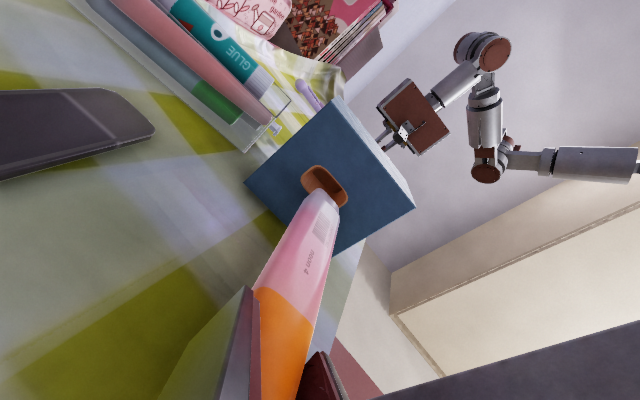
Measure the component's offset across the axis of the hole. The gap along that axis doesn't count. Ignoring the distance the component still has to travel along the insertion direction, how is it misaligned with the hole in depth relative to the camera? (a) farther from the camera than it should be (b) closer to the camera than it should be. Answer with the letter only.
a

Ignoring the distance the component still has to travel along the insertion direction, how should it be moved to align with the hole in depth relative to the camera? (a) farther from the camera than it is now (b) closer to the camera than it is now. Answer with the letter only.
b

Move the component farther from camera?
No

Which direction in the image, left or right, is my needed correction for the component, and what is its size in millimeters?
Left, 3 mm

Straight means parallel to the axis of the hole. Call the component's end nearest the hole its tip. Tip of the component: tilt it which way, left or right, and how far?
2° to the left

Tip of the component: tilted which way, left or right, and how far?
2° to the right

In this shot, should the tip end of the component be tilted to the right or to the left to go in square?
It should be tilted to the left.
